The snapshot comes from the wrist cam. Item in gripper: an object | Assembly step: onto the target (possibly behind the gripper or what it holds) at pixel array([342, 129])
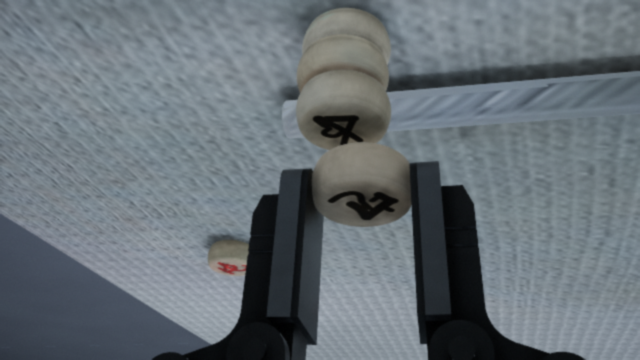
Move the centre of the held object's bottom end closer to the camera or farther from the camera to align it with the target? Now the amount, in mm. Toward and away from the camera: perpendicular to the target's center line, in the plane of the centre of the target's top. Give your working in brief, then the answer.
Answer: Leading end at (363, 167), target at (342, 129)
Gap along the axis ≈ 12.6 mm
Pushed straight on, it lands at (364, 126)
Its miss has a component of 4.4 px closer to the camera
Scale that way ≈ 2.26 px/mm
Offset = 4.4 / 2.26 = 1.9 mm
=> farther, 1.9 mm

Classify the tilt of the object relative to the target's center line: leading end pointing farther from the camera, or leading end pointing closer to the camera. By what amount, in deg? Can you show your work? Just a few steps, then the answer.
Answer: If it were straight, the object would be seen about 58° from end-on
It's seen about 57° from end-on
Its rear end leans 58 - 57 = 1° closer to the camera, so its leading end points farther from the camera
=> farther, 1°

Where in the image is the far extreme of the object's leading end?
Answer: (361, 191)

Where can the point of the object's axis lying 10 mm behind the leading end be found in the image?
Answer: (362, 202)

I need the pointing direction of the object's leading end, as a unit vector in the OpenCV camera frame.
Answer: [0.05, -0.85, 0.53]

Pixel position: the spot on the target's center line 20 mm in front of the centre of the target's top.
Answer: (339, 196)
